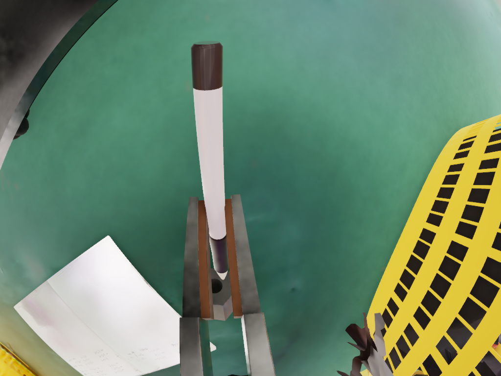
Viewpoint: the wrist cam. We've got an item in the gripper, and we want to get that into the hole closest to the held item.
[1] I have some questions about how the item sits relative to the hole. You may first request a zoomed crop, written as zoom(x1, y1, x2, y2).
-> zoom(170, 230, 270, 330)
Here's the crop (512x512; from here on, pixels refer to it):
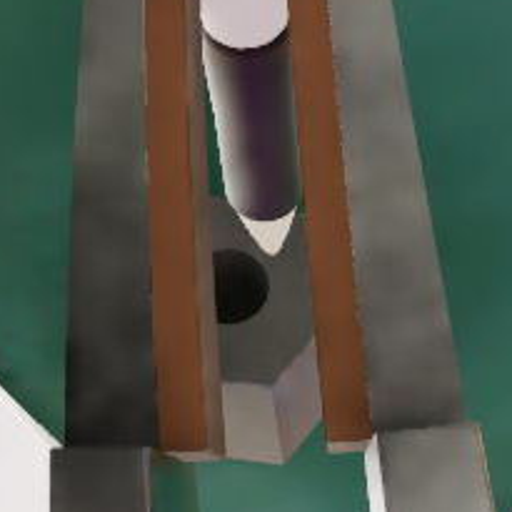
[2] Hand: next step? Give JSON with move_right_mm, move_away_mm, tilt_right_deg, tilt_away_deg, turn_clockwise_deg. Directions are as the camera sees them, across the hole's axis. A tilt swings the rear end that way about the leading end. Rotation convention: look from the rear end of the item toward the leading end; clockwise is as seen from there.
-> {"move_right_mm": -6.9, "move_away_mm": 3.5, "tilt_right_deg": 1, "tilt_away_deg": 0, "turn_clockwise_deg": 0}
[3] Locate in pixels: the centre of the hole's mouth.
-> [227, 286]
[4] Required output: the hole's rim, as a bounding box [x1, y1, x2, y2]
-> [186, 249, 268, 324]
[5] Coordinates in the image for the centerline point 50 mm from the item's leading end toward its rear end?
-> [249, 57]
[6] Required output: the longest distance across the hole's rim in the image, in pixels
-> 83 px
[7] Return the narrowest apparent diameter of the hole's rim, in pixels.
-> 75 px
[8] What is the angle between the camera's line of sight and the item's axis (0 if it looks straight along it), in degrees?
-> 23°
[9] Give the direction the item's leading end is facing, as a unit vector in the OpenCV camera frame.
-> [-0.05, 0.71, 0.70]
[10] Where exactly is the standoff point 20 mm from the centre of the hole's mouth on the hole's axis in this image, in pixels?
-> [217, 232]
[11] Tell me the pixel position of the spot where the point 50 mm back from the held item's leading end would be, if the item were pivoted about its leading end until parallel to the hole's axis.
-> [254, 53]
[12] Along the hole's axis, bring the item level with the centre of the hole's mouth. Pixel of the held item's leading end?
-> [277, 301]
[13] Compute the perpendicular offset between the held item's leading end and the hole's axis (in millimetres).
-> 7.7 mm
